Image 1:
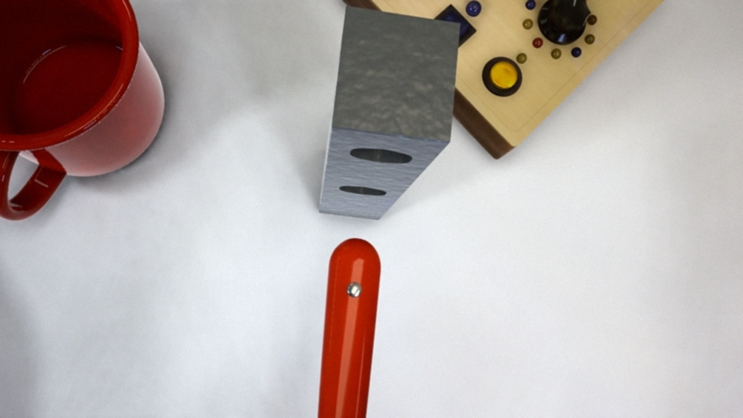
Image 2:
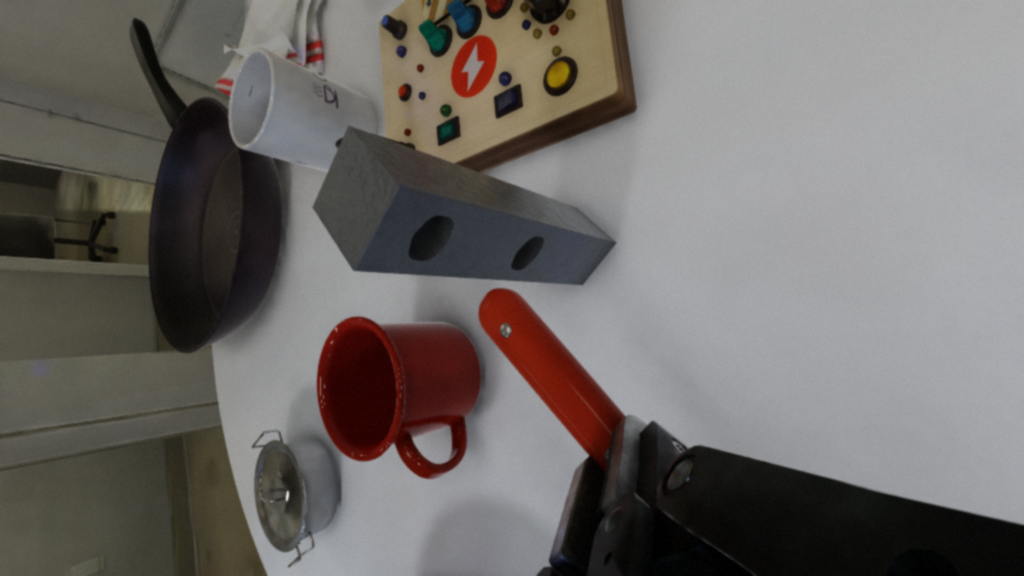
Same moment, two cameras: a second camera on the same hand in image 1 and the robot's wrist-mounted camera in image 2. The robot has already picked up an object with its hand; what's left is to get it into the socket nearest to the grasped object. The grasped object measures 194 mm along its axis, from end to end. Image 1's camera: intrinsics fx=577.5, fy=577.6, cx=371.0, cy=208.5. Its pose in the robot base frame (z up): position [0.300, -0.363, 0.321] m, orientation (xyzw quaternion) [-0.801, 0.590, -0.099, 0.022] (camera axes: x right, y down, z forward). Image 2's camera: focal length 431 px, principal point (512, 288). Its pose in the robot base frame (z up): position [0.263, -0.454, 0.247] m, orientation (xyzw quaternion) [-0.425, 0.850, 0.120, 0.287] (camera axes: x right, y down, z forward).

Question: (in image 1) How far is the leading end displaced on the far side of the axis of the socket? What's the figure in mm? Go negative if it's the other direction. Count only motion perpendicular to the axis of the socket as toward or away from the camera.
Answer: 12
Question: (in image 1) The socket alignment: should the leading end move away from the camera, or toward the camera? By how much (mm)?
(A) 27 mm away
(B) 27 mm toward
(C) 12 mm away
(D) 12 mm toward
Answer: D
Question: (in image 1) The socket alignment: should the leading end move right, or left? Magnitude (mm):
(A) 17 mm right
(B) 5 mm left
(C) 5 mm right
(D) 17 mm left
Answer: C
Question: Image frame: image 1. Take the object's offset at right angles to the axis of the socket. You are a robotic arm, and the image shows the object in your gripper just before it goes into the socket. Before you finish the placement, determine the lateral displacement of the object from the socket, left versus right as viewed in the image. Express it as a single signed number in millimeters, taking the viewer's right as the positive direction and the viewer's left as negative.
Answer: -5 mm
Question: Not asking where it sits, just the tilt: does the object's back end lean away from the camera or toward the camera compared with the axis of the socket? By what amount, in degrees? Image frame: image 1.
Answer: 0 degrees
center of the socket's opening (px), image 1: (381, 156)
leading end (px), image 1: (357, 238)
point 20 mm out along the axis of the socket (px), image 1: (374, 216)
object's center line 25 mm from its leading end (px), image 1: (350, 313)
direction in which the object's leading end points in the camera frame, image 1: [0.08, -0.98, 0.17]
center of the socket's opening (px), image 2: (431, 239)
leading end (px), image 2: (487, 295)
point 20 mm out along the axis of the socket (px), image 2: (460, 274)
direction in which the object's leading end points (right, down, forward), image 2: [-0.60, -0.65, 0.47]
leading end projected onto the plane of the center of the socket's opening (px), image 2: (449, 250)
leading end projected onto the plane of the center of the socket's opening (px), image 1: (365, 163)
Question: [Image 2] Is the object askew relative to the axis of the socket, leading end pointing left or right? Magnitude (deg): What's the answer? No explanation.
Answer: 1 degree left
